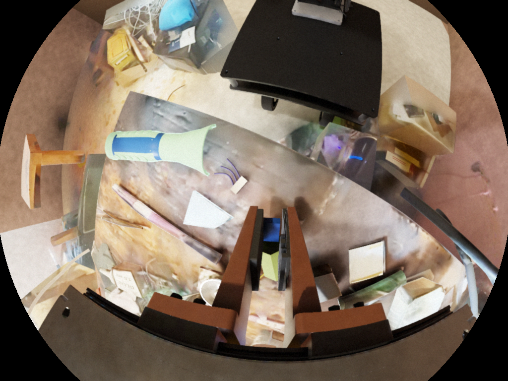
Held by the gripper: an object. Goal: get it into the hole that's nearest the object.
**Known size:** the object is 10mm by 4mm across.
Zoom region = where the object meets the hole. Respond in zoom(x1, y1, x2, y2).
zoom(210, 170, 310, 270)
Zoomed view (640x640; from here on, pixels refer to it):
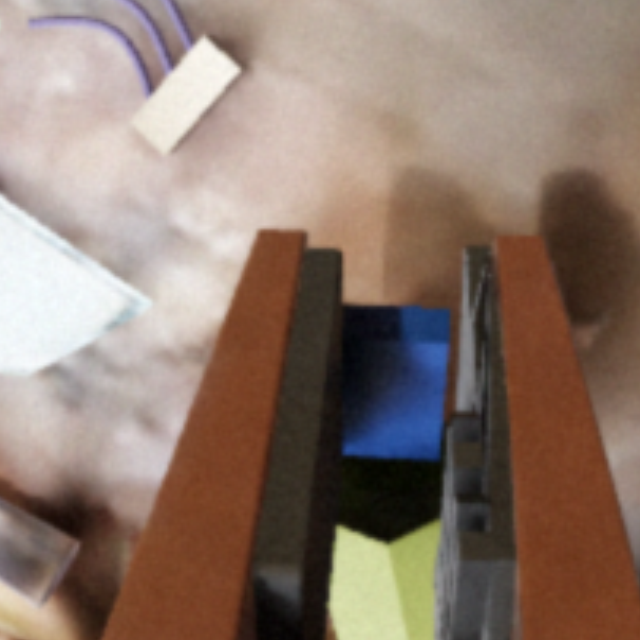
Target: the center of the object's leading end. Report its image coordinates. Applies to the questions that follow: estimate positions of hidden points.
(389, 440)
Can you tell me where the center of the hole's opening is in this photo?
(392, 471)
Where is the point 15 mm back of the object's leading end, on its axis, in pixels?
(391, 345)
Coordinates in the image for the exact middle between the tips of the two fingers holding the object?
(397, 362)
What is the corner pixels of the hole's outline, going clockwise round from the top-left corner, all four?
(341, 459), (446, 451), (445, 484), (337, 492)
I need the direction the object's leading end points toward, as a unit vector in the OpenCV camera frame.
[0.06, 0.77, 0.64]
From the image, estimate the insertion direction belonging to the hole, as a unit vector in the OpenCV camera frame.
[0.20, 0.88, 0.44]
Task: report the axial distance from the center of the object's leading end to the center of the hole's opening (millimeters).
2.5 mm
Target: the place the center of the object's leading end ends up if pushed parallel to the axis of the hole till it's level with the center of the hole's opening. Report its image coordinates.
(392, 458)
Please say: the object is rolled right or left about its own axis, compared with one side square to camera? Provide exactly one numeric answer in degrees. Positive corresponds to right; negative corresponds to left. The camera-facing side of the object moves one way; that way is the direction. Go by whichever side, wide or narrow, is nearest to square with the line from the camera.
-3
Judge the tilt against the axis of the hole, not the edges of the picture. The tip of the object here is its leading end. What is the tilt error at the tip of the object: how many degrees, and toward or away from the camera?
13° away from the camera
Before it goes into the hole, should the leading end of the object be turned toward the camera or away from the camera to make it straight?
toward
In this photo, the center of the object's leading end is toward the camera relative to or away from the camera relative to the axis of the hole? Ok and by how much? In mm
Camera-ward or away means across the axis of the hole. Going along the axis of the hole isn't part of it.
away, 1.9 mm
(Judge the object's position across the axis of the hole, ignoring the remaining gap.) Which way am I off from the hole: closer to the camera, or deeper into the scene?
Deeper into the scene.
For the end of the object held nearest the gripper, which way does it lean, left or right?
right
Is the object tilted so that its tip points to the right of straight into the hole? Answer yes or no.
no
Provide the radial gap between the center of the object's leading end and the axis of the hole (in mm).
1.9 mm
